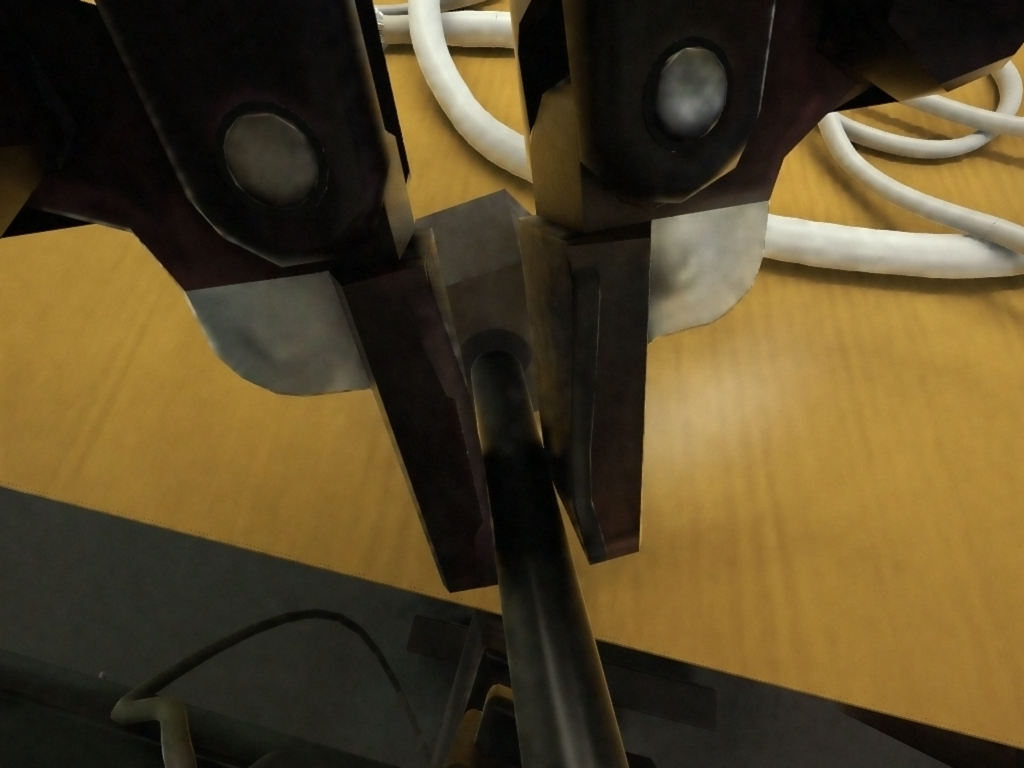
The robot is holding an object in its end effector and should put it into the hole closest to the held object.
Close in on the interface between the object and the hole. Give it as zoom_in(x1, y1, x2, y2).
zoom_in(370, 280, 580, 490)
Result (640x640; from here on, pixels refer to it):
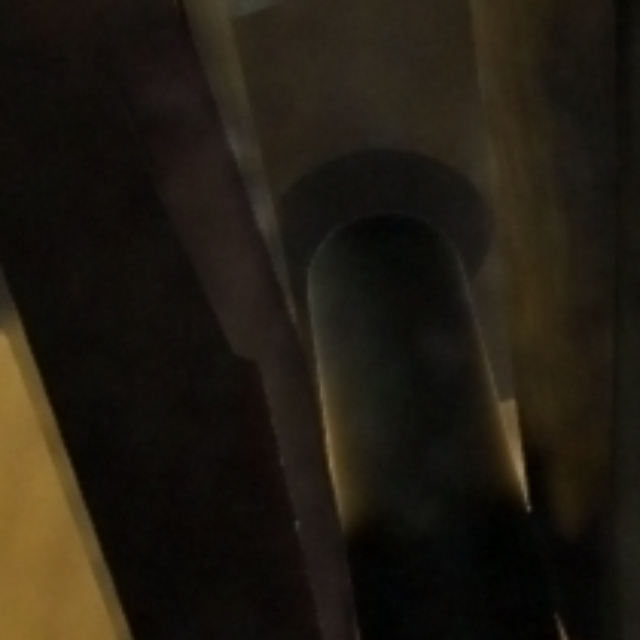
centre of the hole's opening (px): [380, 240]
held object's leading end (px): [379, 252]
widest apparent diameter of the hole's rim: 223 px
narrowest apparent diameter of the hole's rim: 170 px
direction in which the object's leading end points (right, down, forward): [-0.16, -0.68, 0.71]
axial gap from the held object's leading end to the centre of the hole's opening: 0.4 mm
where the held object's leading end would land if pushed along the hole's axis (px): [379, 248]

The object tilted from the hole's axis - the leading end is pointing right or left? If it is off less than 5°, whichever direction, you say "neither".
neither

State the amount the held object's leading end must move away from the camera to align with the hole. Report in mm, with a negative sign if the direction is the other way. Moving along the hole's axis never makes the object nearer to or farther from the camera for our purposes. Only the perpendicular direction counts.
-0.7

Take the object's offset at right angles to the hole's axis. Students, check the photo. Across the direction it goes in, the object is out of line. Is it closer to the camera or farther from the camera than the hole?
Farther

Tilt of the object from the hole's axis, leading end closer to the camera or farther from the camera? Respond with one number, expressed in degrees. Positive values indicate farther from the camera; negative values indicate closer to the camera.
0

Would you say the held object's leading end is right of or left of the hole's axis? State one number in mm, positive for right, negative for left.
-0.1
